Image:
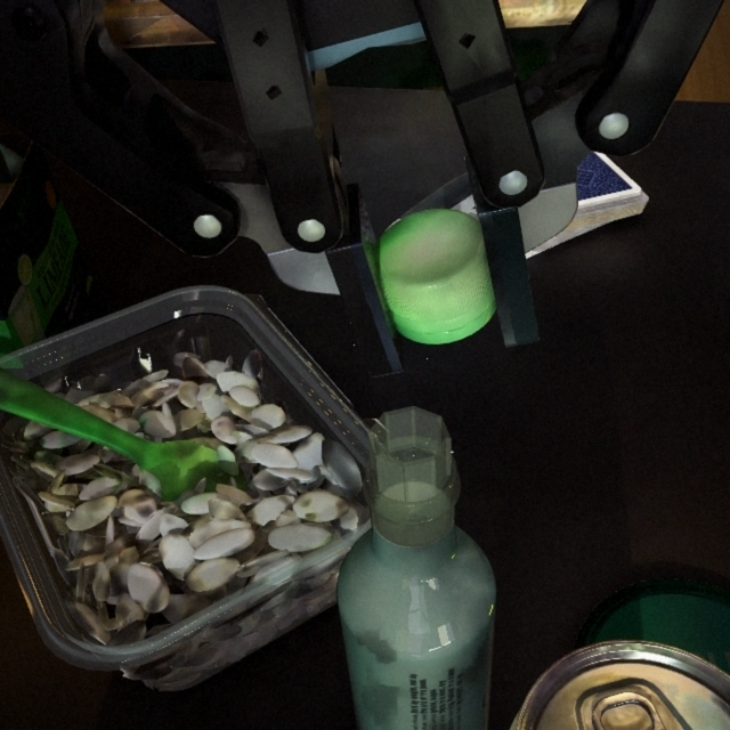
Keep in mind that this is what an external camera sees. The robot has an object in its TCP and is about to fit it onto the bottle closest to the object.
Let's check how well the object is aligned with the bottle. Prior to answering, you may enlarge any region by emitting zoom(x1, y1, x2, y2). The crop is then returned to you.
zoom(270, 170, 650, 550)
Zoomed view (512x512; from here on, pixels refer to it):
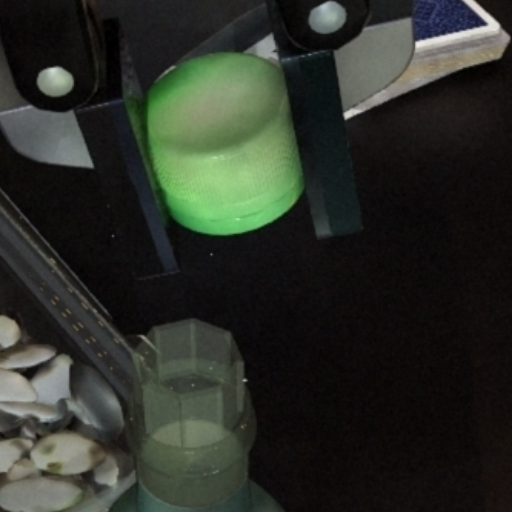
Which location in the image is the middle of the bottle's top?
[187, 358]
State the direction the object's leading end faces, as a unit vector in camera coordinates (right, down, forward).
[0.25, 0.64, 0.73]
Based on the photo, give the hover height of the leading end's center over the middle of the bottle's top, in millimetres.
36.3 mm
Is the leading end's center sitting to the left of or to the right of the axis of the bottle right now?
right
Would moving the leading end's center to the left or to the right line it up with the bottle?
left
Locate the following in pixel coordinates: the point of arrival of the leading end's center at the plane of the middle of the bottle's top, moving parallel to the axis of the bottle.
[234, 330]
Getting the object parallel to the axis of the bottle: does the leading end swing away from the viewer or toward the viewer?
toward
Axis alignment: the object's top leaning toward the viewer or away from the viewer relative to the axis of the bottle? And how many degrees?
toward, 7°
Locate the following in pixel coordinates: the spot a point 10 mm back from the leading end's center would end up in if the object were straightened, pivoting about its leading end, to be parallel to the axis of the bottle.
[233, 131]
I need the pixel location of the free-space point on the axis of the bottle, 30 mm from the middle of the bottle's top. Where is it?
[181, 236]
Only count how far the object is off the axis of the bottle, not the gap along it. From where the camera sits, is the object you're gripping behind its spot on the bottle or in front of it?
Behind
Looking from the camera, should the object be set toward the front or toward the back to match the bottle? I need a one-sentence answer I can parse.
It should be set toward the front.
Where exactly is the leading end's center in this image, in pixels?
[233, 179]
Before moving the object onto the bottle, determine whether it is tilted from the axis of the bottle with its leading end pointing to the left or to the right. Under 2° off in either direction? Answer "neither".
right
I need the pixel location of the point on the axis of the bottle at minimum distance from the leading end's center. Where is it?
[180, 207]
